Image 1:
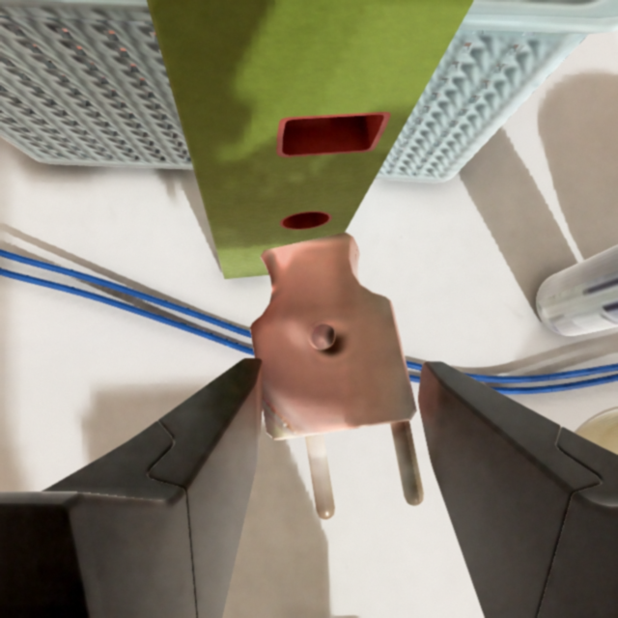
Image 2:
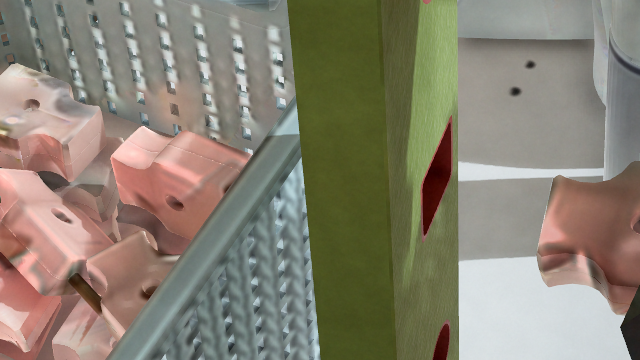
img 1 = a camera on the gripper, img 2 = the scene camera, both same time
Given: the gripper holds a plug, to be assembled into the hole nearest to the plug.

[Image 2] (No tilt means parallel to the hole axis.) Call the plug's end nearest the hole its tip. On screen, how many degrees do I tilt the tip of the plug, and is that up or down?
5°, up
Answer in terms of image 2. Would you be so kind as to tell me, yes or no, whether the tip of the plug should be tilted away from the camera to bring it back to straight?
No
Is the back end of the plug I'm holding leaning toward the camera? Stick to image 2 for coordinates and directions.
Yes.
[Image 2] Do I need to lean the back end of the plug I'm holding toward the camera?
No.
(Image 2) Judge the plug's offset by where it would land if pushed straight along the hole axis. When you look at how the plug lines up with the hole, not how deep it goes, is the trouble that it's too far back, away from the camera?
No
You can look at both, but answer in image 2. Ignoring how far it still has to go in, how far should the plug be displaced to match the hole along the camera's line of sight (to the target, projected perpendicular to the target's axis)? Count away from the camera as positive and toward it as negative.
+5 mm
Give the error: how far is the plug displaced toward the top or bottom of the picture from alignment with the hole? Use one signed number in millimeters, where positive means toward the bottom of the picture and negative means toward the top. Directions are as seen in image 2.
+7 mm
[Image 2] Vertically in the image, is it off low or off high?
Low
